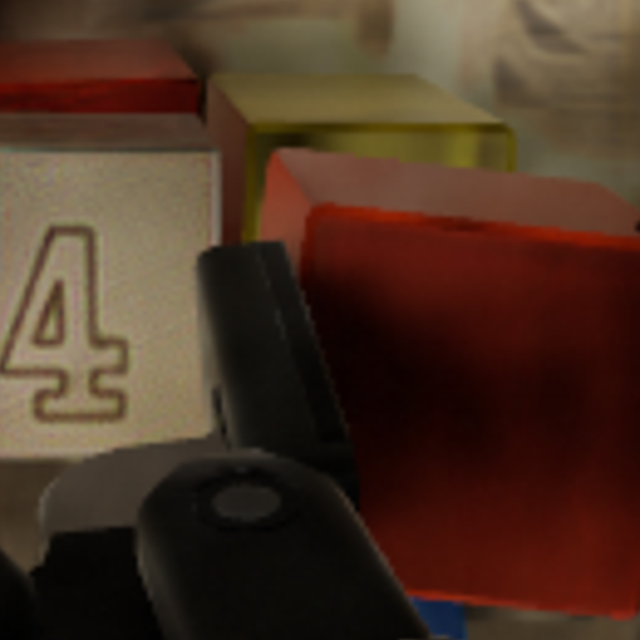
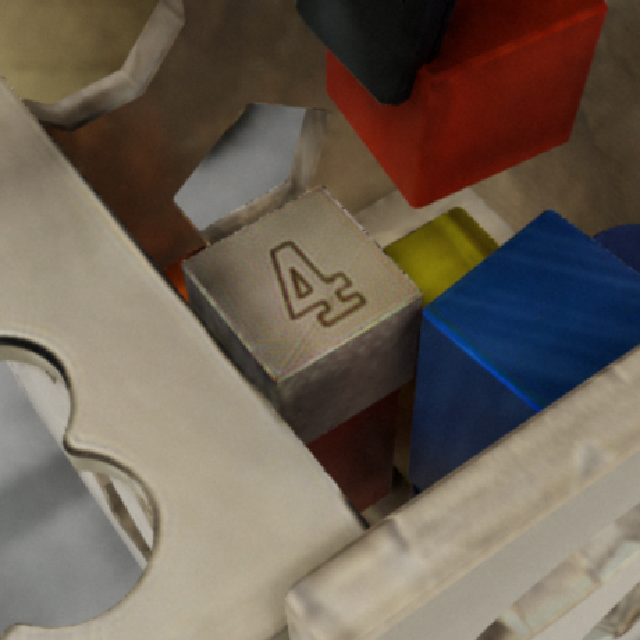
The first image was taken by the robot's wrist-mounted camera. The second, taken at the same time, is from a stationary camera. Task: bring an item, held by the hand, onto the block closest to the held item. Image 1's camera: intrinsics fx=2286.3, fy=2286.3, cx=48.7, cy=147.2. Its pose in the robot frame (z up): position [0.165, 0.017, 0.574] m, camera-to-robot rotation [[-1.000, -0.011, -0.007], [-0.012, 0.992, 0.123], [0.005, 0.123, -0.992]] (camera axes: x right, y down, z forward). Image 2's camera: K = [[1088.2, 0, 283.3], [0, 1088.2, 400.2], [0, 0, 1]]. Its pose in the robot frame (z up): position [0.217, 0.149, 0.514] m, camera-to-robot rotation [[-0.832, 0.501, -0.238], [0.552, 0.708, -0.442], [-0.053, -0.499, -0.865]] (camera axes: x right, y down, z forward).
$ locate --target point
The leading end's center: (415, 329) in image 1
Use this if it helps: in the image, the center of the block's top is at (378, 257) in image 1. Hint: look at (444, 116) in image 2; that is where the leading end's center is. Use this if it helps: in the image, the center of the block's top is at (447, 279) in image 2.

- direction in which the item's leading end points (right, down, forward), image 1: [-0.01, -0.16, 0.99]
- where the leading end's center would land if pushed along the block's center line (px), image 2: (427, 282)
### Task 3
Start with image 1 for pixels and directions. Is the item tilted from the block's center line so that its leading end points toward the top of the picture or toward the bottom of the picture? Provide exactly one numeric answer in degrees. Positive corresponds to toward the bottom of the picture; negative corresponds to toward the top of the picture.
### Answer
-2
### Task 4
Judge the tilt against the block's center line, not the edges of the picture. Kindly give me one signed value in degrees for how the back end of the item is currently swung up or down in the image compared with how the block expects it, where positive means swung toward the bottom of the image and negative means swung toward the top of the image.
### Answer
+2°
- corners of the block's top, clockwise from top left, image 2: (345, 265), (459, 200), (551, 292), (433, 365)
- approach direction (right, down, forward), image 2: [0.05, 0.50, 0.87]
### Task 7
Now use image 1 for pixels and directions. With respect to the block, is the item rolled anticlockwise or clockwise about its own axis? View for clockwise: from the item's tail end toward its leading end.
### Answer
clockwise
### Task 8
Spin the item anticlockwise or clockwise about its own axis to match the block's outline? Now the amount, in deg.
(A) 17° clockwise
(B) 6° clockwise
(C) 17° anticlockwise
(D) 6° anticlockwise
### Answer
D
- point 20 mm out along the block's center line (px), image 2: (455, 212)
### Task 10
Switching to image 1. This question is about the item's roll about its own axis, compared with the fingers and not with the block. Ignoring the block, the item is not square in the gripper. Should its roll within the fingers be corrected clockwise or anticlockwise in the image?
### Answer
Anticlockwise
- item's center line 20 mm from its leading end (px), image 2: (459, 17)
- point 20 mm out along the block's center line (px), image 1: (410, 293)
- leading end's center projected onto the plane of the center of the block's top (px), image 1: (345, 242)
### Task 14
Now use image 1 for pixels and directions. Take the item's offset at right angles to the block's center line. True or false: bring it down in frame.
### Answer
True
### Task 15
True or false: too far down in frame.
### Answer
False
